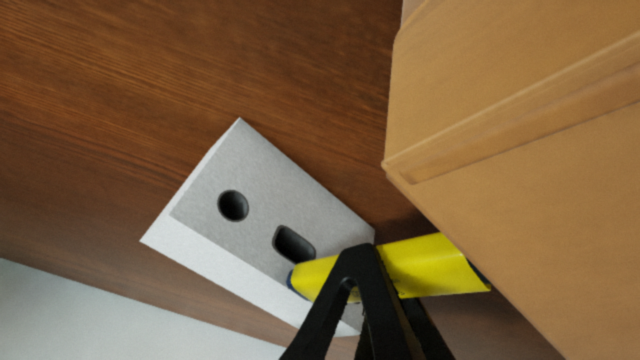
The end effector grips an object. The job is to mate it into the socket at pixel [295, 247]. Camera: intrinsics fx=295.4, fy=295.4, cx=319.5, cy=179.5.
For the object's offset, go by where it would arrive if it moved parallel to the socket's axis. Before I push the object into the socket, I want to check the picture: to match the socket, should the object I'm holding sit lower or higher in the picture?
higher
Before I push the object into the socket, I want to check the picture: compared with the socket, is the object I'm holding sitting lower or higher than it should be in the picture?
lower
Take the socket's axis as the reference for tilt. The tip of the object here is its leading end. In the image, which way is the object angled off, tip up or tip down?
Tip up
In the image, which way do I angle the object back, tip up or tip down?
Tip down
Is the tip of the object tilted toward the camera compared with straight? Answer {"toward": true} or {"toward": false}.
{"toward": true}
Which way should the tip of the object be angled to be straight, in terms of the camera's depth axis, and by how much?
Away from the camera, 5°
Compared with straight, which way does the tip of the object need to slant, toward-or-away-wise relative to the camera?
Away from the camera
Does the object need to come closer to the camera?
No.
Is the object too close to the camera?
Yes.
